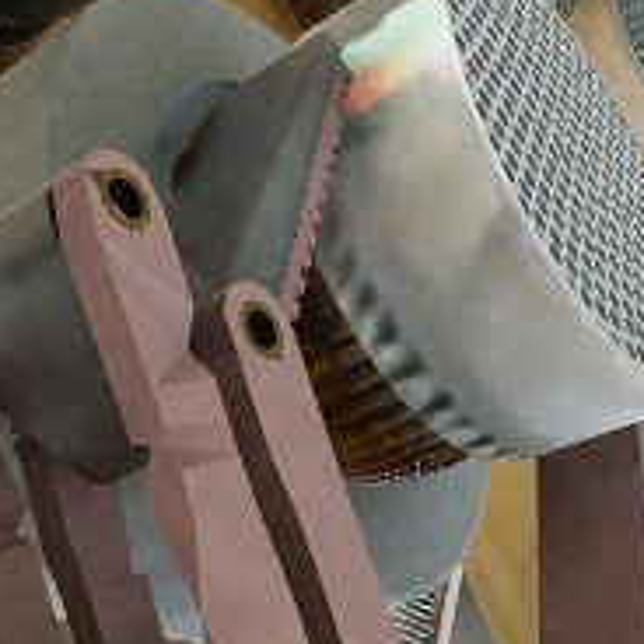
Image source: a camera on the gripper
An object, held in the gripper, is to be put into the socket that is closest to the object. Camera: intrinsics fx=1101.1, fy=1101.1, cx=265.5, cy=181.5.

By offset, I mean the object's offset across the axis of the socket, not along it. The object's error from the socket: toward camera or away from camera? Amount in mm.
Toward camera, 7 mm.
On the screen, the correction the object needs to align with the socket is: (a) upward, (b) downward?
(a) upward
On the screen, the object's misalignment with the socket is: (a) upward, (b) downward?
(b) downward
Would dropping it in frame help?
No
